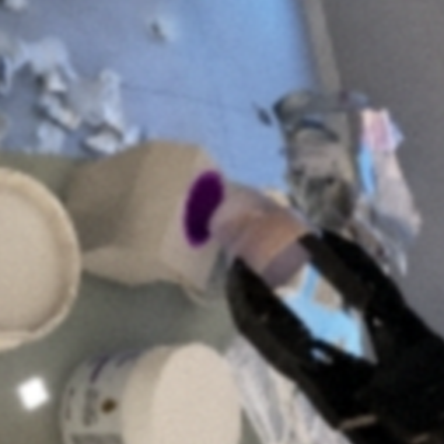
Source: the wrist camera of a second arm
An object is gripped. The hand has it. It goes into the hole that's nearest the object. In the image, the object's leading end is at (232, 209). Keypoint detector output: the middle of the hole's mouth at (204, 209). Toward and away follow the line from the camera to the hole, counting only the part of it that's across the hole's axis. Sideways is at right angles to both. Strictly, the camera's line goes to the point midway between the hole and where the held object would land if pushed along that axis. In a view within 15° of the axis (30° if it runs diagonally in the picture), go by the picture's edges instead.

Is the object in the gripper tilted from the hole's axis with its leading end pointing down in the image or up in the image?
Up
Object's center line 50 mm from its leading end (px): (281, 258)
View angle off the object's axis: 65°
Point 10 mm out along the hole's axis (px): (217, 212)
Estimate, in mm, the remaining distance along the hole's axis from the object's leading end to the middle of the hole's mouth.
Unclear at this size: roughly 0 to 30 mm. A closer look would settle it.
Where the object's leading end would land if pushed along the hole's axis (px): (208, 204)
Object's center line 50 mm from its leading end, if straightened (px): (299, 227)
